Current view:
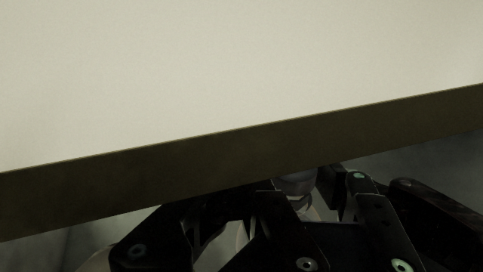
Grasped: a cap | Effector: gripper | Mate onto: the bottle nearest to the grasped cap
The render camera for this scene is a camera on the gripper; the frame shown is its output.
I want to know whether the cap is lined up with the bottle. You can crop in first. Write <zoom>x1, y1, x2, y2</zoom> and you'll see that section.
<zoom>240, 140, 340, 240</zoom>
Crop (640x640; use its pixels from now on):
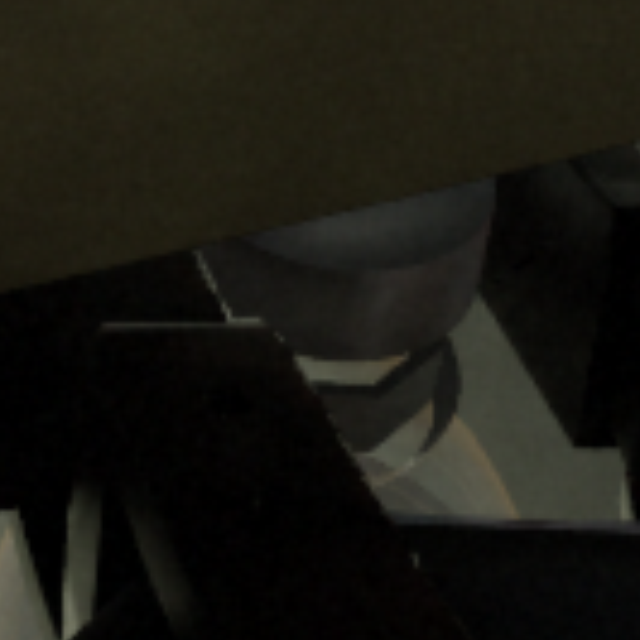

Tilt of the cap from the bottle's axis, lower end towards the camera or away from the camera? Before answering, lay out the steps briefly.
If it were straight, the cap would be seen about 44° from end-on
It's seen about 48° from end-on
Its tail end leans 48 - 44 = 4° away from the camera, so its lower end points towards the camera
So: Towards

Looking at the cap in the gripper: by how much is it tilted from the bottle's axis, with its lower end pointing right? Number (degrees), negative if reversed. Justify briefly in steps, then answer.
Lower end at (326, 253)
10 mm back along its center line: (338, 171)
If it were straight, that would be at (339, 177)
The difference has a component of 1.6 px left
At about 11.36 px/mm, that's 1.6 / 11.36 = 0.1 mm
Its tail end leans asin(0.1 / 10) = 1° that way, so its lower end points right
So: 1

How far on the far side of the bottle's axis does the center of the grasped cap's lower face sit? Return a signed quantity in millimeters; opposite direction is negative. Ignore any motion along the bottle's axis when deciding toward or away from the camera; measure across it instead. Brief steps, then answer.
Lower end at (326, 253), bottle at (322, 302)
Gap along the axis ≈ 1.0 mm
Pushed straight on, it lands at (325, 260)
Its miss has a component of 41.6 px away from the camera
Scale that way ≈ 8.01 px/mm
Offset = 41.6 / 8.01 = 5.2 mm
So: 5.2
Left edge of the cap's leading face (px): (179, 227)
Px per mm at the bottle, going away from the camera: 8.2
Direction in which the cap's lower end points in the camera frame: [0.00, 0.83, 0.56]
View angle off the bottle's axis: 42 deg
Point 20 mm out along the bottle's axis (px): (348, 143)
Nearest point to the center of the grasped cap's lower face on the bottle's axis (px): (323, 295)
